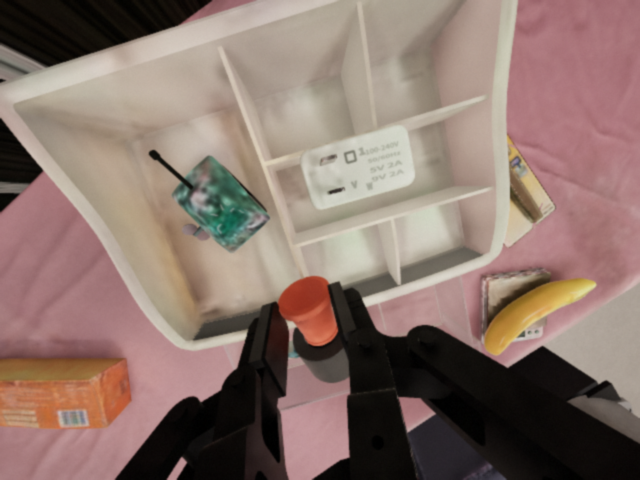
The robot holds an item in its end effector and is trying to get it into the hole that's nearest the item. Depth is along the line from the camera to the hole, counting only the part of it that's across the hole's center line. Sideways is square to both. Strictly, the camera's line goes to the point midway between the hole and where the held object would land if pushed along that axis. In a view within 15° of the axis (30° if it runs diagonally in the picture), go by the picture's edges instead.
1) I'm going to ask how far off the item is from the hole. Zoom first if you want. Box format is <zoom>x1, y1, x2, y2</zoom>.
<zoom>230, 260, 410, 440</zoom>
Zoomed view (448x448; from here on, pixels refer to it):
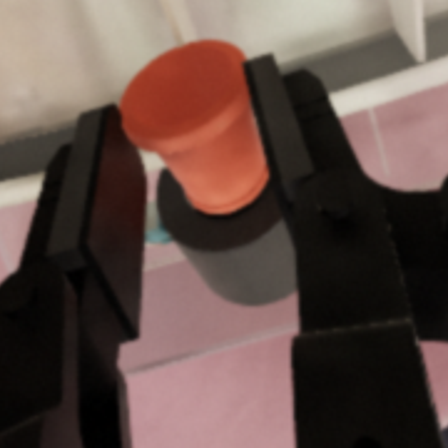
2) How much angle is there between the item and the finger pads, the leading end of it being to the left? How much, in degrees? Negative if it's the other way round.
-3
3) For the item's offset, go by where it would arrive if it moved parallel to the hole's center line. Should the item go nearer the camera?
No
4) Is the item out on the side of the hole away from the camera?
No
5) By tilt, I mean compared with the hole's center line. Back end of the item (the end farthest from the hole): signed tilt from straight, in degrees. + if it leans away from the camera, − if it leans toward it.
5°
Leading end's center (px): (228, 175)
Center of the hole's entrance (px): (228, 172)
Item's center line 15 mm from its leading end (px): (206, 131)
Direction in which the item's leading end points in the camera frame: [0.34, 0.83, 0.43]
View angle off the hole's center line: 40°
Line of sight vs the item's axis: 45°
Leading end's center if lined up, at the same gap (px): (203, 128)
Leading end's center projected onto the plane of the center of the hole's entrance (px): (254, 219)
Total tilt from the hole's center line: 6°
